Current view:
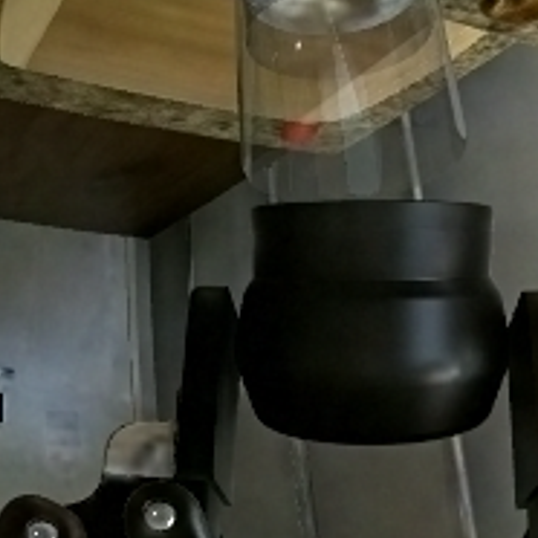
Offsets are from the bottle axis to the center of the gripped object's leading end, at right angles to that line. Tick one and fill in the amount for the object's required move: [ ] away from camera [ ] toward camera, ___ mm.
Toward camera, 4.4 mm
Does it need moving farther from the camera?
No.
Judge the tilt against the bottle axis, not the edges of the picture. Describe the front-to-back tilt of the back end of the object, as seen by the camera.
Leaning away from the camera
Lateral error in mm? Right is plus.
1.9 mm
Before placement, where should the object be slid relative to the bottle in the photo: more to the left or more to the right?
It should be slid more to the left.
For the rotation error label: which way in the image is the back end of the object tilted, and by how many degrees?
Left, 7°
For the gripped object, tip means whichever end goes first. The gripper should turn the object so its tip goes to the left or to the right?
So the tip goes to the left.
